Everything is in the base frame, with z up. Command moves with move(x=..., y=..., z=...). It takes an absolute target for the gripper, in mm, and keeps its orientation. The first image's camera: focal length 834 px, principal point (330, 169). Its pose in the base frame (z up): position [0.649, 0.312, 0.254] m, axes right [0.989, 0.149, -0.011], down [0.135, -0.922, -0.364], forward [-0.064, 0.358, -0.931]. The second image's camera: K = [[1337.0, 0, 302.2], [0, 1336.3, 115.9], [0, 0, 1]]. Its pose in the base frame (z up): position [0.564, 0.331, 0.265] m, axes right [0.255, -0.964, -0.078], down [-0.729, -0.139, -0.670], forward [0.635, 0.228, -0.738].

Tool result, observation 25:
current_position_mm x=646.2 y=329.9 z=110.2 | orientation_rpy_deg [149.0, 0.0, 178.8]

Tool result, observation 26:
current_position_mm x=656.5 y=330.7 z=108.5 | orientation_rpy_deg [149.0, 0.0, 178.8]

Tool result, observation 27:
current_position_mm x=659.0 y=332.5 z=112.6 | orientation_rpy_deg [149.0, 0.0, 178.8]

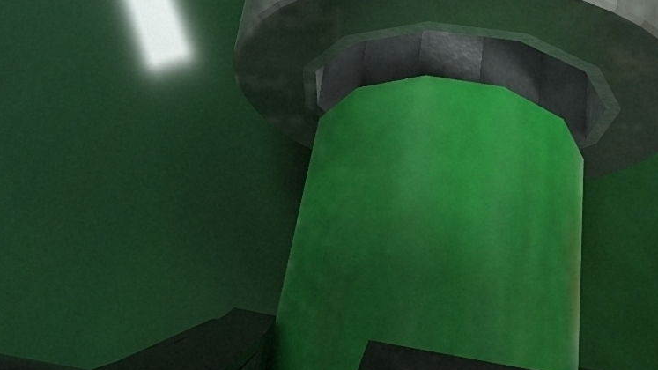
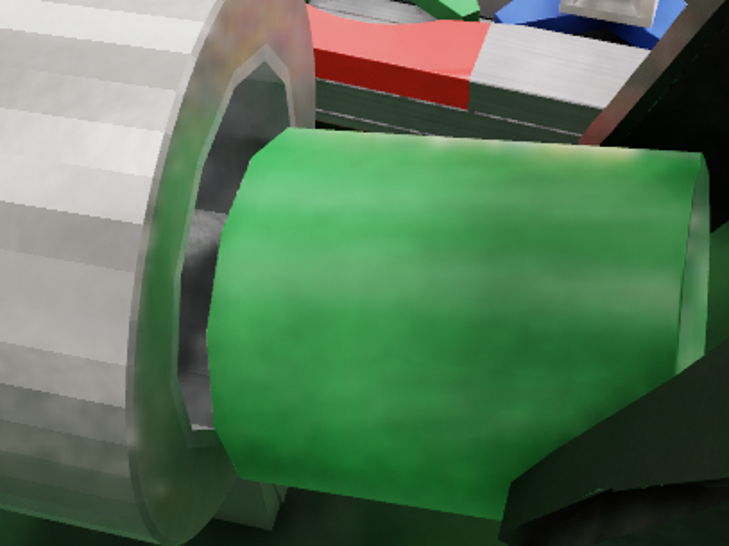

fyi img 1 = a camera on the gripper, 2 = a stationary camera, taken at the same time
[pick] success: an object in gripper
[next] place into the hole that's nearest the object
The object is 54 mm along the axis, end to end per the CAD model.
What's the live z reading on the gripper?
112.6 mm
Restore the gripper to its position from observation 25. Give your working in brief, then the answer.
Now at x=659.0 y=332.5 z=112.6
Move by x=-12.8 y=-2.6 z=-2.4
x: 659.0 - 12.8 = 646.2
y: 332.5 - 2.6 = 329.9
z: 112.6 - 2.4 = 110.2
Answer: move(x=646.2, y=329.9, z=110.2)
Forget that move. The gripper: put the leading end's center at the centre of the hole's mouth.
move(x=658.7, y=336.3, z=124.7)
